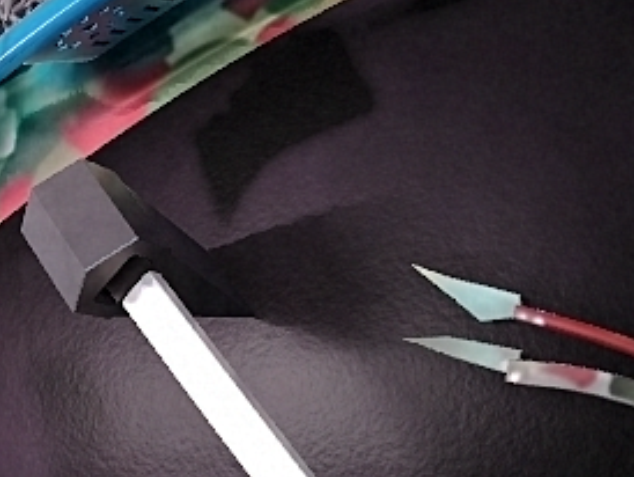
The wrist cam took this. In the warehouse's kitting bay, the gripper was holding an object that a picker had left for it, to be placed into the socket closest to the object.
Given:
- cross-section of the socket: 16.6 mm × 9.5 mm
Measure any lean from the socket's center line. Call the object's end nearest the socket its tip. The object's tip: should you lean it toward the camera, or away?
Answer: away

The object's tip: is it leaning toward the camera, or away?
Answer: toward

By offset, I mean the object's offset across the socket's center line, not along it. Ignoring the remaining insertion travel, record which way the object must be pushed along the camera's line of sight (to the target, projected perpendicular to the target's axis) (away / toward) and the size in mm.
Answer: Toward, 1.9 mm

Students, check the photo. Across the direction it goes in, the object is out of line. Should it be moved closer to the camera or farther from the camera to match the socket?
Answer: Closer

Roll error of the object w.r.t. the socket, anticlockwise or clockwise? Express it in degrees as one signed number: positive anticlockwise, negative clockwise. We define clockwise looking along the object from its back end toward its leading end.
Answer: 3.0

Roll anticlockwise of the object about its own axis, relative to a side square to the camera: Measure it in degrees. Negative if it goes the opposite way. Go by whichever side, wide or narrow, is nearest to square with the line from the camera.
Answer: 25.1

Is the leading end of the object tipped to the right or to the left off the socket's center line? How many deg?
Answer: Left, 1.4°

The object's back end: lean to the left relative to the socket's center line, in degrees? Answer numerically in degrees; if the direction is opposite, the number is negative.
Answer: -1.4

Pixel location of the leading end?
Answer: [139, 286]

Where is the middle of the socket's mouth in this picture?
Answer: [122, 280]

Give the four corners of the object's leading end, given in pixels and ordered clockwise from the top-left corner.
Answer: [148, 268], [159, 270], [130, 303], [119, 302]

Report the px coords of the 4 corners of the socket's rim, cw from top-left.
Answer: [132, 253], [155, 260], [113, 306], [90, 301]

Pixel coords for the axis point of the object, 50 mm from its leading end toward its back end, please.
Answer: [249, 433]

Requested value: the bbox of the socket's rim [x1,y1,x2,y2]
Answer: [90, 253, 155, 306]

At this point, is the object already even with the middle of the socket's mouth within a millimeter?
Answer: No

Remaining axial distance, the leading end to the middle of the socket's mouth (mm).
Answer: 3.2 mm

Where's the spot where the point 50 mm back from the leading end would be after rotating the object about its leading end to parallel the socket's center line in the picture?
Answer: [243, 433]

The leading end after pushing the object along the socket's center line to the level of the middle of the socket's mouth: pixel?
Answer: [133, 278]
